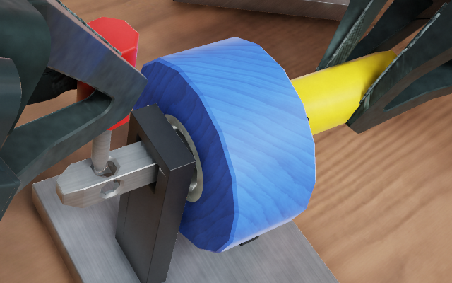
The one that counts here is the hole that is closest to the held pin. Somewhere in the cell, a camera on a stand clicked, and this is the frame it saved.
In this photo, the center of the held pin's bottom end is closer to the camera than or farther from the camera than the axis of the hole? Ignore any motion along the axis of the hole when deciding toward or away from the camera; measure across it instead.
closer
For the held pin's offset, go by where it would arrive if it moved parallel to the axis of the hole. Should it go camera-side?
No.
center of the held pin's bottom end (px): (99, 168)
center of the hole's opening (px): (105, 166)
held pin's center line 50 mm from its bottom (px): (108, 54)
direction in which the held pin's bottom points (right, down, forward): [-0.19, 0.65, 0.74]
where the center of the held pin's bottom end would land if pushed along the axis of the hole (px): (98, 170)
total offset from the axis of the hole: 2.7 mm
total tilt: 1 degree
